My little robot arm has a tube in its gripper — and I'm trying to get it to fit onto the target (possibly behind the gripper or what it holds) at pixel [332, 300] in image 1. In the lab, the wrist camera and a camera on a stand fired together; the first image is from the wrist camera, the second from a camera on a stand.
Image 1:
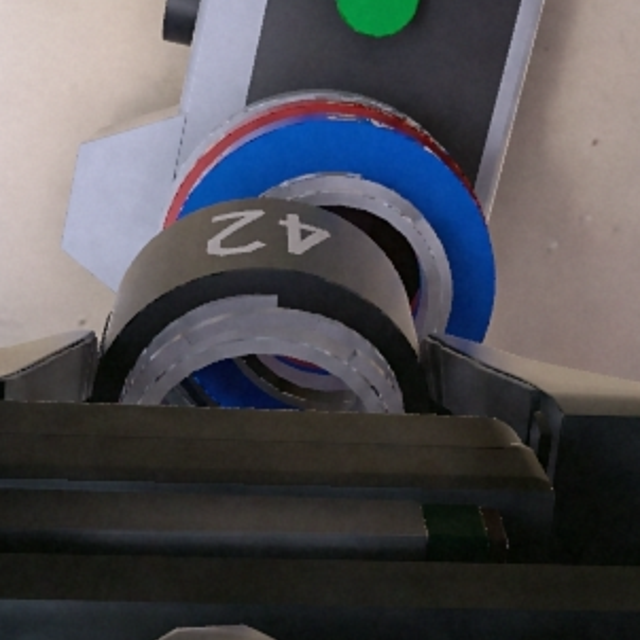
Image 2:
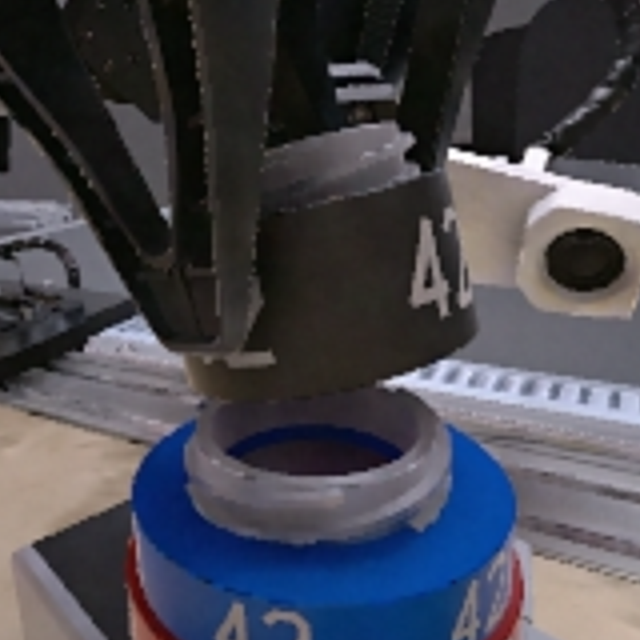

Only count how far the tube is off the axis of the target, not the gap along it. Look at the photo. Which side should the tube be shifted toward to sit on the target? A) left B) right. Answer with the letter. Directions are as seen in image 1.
B

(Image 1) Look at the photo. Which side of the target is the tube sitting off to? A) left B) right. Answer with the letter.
A

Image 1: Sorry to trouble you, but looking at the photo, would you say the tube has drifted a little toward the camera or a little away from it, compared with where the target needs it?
away

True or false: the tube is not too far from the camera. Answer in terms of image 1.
False

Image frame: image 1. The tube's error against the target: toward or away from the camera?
Away

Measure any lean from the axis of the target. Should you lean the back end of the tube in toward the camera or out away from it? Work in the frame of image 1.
toward

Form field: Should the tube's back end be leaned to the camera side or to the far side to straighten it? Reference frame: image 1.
The back end should be leaned 13° to the camera side.

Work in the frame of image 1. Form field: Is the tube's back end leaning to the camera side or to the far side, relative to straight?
The back end leans 13° to the far side.
